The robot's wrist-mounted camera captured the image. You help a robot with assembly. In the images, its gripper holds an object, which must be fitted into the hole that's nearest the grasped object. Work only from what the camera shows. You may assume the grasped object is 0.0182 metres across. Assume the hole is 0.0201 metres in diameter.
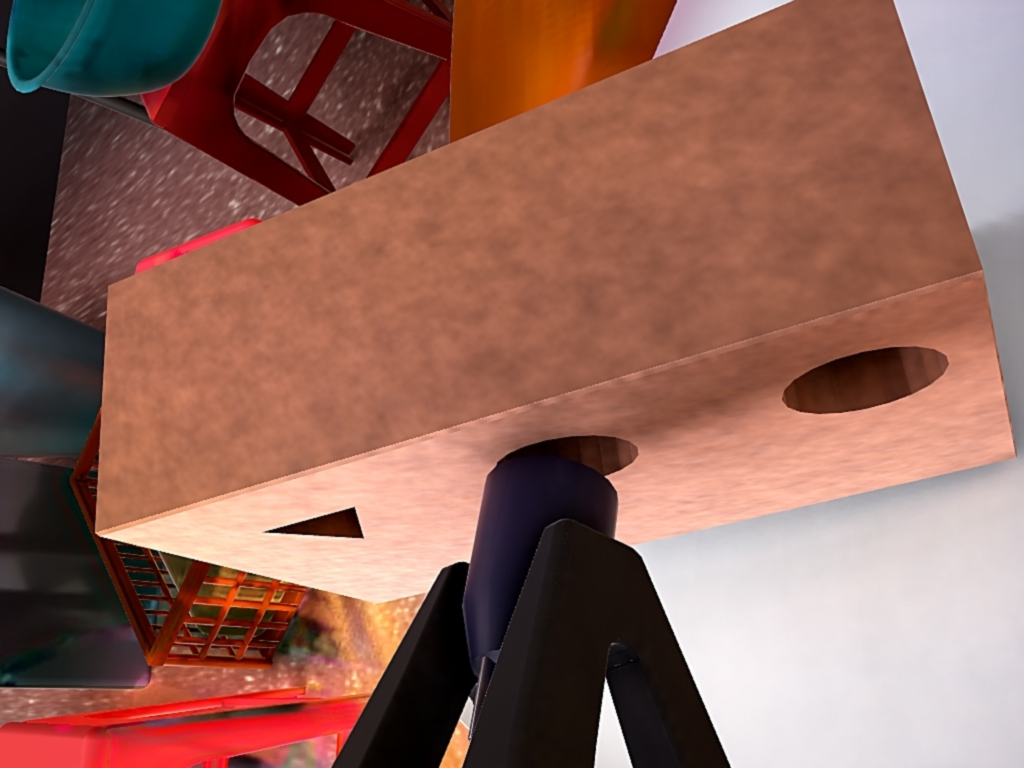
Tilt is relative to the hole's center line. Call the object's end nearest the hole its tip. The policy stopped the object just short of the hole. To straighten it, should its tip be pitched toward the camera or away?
Its tip should be pitched toward the camera.

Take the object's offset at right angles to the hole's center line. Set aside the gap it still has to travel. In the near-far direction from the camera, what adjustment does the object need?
Move it farther from the camera.

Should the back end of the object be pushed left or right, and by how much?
Right, 13.2°

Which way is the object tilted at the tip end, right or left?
Right

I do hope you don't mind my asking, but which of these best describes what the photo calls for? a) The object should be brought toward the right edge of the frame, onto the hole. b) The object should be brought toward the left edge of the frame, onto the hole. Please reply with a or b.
a

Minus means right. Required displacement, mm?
-2.8 mm
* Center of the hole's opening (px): (566, 462)
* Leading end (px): (550, 495)
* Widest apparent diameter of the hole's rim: 144 px
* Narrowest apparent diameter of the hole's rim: 47 px
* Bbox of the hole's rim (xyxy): [495, 435, 638, 485]
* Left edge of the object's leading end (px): (484, 491)
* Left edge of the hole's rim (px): (494, 471)
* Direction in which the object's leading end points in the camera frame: [0.15, -0.77, 0.63]
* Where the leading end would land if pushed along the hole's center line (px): (546, 459)
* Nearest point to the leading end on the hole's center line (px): (571, 497)
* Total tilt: 21.5 degrees
